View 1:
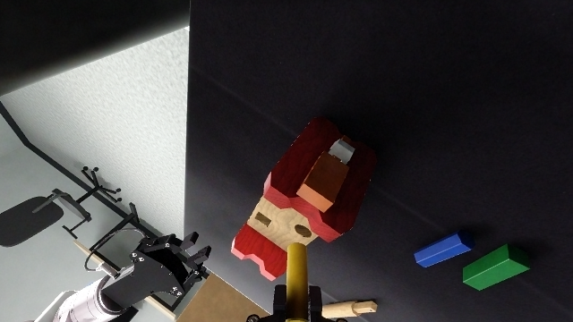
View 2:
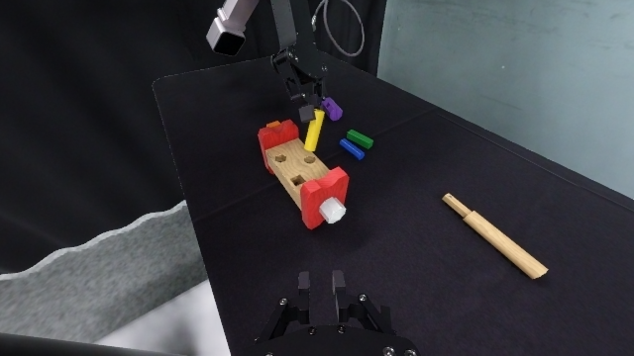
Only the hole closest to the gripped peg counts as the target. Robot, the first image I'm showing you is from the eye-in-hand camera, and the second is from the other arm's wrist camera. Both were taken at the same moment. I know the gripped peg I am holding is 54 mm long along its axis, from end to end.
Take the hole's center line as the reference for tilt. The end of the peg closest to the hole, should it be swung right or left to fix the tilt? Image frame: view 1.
It should be swung right.
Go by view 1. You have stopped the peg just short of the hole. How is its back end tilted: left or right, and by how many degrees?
Right, 24°
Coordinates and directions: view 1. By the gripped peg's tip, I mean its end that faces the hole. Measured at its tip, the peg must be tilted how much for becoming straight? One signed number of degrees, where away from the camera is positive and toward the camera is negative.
-6°
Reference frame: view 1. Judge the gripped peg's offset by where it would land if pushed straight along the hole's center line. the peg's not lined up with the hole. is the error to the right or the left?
to the right
